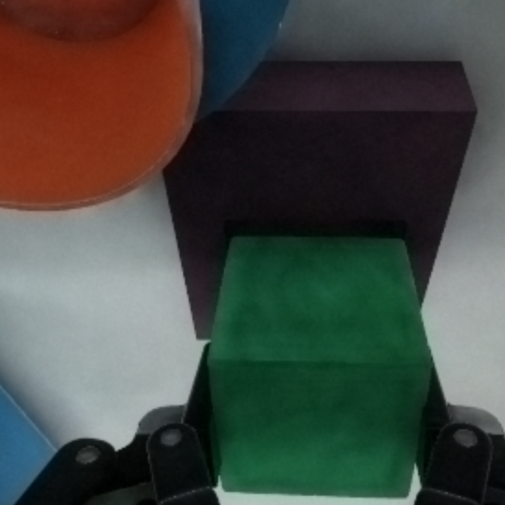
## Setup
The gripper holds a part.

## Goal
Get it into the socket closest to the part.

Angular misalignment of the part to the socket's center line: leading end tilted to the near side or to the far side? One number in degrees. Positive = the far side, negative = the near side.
+15

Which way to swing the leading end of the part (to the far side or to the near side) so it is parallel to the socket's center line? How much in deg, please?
near side, 15 degrees

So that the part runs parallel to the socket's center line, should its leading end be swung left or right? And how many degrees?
left, 1 degree
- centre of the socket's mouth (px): (312, 277)
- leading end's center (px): (315, 302)
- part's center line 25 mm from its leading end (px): (315, 356)
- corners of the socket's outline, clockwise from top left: (222, 218), (409, 220), (385, 325), (234, 323)
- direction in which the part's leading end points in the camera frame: [0.05, -0.55, 0.83]
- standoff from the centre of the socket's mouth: 10.2 mm
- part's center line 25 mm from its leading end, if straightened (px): (316, 369)
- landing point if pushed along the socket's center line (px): (314, 278)
